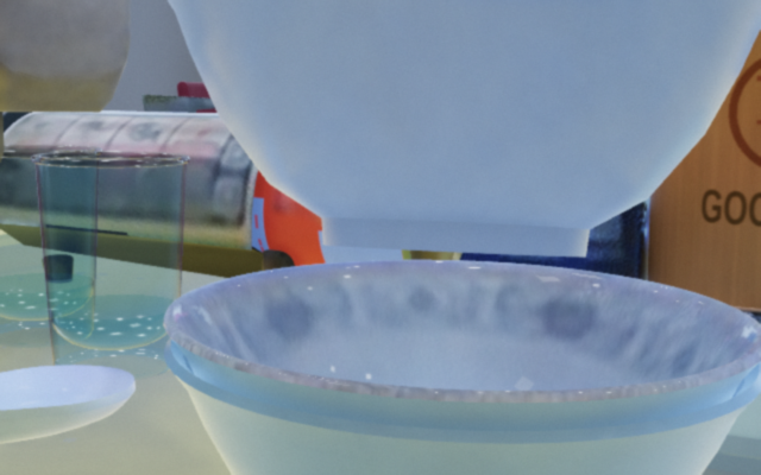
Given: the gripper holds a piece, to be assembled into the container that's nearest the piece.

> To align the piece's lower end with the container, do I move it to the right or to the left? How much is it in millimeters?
1.3 mm right
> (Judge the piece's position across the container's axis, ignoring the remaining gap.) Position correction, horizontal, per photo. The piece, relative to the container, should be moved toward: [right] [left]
Right
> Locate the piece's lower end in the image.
(453, 250)
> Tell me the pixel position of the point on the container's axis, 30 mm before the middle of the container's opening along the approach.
(463, 154)
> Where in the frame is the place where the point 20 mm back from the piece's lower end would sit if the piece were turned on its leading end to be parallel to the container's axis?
(456, 144)
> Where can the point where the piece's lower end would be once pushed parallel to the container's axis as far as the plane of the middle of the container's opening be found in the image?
(451, 313)
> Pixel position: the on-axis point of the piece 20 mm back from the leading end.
(458, 145)
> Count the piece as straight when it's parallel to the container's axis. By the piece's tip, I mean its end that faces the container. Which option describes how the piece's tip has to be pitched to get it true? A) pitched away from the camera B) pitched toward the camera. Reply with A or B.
A
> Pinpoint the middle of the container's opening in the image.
(458, 307)
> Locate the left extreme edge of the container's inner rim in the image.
(182, 297)
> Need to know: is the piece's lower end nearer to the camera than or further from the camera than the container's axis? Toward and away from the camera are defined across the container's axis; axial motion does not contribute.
Nearer
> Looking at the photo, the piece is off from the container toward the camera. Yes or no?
Yes
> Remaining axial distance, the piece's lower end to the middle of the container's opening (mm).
12.1 mm
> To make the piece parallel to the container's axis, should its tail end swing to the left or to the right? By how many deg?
1.0° left
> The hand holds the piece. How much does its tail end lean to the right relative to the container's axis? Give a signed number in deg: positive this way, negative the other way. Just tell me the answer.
1.0
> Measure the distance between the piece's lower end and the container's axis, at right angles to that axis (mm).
5.9
